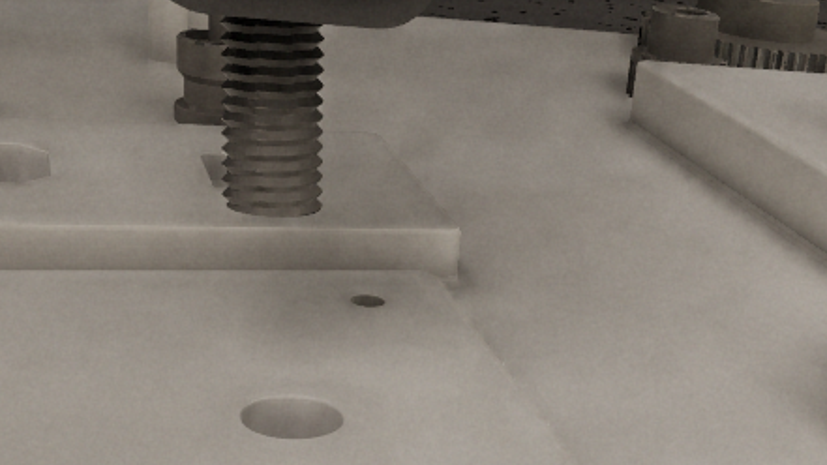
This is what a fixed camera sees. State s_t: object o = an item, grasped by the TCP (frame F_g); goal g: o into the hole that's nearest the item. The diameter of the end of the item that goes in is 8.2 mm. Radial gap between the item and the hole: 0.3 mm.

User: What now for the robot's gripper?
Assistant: Tilt the item's tail end 5° toward the camera, pivoting on its bottom. Shift the item 2.1 mm right and 2.5 mm toward the camera. Then slide it straight in.
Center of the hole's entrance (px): (292, 415)
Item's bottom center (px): (272, 206)
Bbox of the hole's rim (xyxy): [241, 395, 342, 437]
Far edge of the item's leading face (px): (273, 196)
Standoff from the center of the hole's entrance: 18.9 mm
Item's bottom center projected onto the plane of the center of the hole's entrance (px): (268, 403)
